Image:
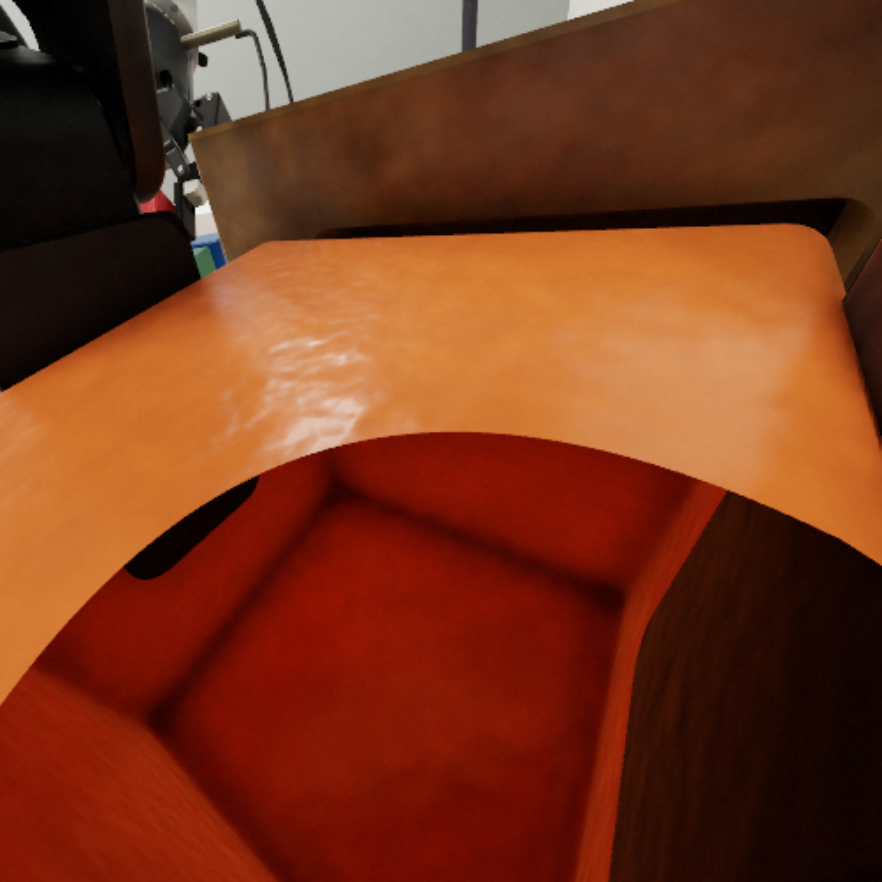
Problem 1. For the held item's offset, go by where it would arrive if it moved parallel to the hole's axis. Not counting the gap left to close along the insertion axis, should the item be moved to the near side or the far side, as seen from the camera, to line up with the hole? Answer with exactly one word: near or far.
far

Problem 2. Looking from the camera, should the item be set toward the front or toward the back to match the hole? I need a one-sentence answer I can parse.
It should be set toward the back.

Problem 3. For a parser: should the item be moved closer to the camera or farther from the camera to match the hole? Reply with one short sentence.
It should be moved farther from the camera.

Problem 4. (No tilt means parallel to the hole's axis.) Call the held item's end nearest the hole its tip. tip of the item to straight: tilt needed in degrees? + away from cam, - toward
+3°

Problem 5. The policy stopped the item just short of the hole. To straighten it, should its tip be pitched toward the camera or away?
Its tip should be pitched away from the camera.

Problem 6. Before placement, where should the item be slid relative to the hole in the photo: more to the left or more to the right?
It should be slid more to the right.

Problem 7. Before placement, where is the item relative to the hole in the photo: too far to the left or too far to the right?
It's too far to the left.
